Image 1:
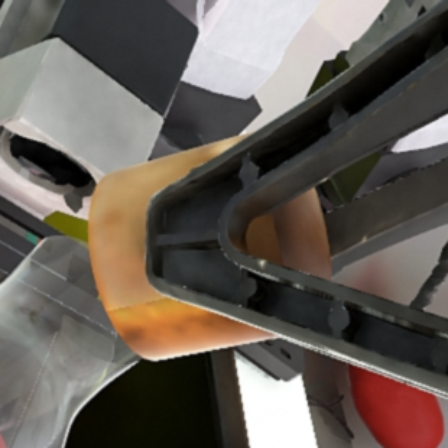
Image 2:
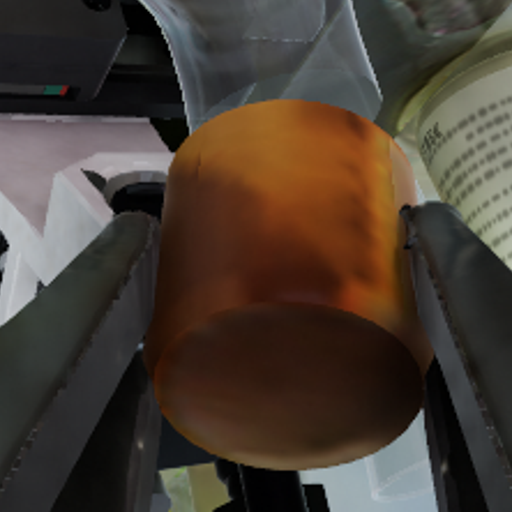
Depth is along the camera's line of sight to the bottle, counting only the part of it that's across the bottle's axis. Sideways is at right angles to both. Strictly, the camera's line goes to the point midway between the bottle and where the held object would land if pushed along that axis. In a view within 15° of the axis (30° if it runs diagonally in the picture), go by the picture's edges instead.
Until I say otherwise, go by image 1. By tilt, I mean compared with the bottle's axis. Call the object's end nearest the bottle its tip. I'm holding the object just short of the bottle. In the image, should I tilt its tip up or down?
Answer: Down
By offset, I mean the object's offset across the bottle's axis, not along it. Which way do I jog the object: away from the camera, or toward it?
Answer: toward
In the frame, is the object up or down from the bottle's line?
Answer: It's down from the line in the frame.
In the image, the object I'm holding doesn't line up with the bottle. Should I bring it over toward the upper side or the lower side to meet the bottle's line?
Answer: upper
